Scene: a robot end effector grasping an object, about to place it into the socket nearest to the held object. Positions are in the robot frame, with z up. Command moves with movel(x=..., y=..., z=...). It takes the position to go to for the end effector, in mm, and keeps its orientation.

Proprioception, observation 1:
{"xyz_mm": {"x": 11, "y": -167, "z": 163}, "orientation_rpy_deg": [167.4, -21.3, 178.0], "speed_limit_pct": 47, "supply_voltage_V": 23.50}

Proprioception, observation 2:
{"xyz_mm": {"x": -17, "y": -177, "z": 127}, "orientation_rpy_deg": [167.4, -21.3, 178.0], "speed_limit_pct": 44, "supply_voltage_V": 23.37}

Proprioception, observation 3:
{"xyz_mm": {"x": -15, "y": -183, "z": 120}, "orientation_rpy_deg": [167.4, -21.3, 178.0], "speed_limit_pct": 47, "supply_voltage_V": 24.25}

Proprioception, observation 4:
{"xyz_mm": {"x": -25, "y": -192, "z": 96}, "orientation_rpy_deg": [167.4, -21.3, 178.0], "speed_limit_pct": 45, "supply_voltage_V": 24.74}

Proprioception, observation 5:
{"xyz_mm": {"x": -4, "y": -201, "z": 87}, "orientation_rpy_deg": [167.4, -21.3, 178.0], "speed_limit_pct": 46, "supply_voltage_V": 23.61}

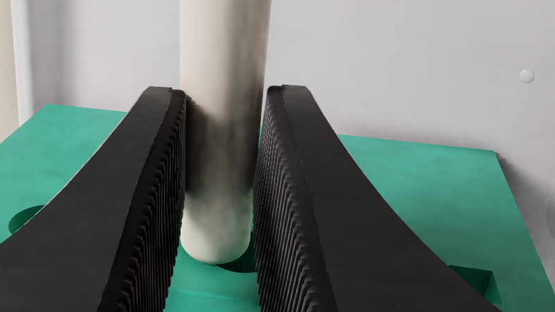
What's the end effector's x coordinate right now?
-4
